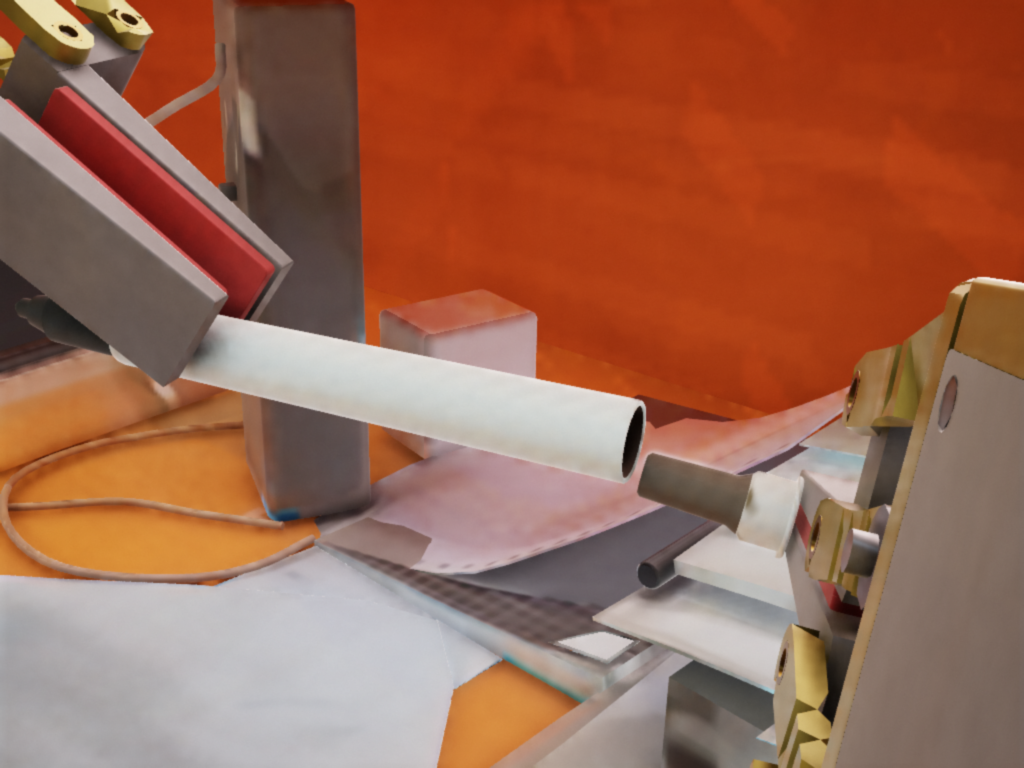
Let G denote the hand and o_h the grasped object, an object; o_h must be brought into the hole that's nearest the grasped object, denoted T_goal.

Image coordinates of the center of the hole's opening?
(633, 442)

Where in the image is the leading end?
(642, 473)

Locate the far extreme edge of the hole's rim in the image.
(641, 444)

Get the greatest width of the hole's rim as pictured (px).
74 px

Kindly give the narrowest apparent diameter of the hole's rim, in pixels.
17 px

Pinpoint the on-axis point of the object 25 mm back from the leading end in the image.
(778, 514)

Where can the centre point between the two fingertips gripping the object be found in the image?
(857, 524)

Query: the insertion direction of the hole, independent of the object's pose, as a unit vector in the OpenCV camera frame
[-0.93, -0.19, 0.32]

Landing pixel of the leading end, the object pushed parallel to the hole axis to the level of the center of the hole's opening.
(635, 472)

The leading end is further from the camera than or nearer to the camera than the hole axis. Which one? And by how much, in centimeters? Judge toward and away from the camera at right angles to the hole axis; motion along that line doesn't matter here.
further, 0.67 cm

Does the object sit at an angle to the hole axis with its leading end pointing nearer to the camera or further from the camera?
nearer

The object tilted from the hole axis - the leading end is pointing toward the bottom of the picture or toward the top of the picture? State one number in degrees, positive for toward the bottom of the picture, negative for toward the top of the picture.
-4

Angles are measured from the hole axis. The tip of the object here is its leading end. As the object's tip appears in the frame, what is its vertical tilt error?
Tip tilted up

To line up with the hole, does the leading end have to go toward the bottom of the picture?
no

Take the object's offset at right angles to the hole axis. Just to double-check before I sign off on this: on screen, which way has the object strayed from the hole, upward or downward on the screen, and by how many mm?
Downward, 5.1 mm
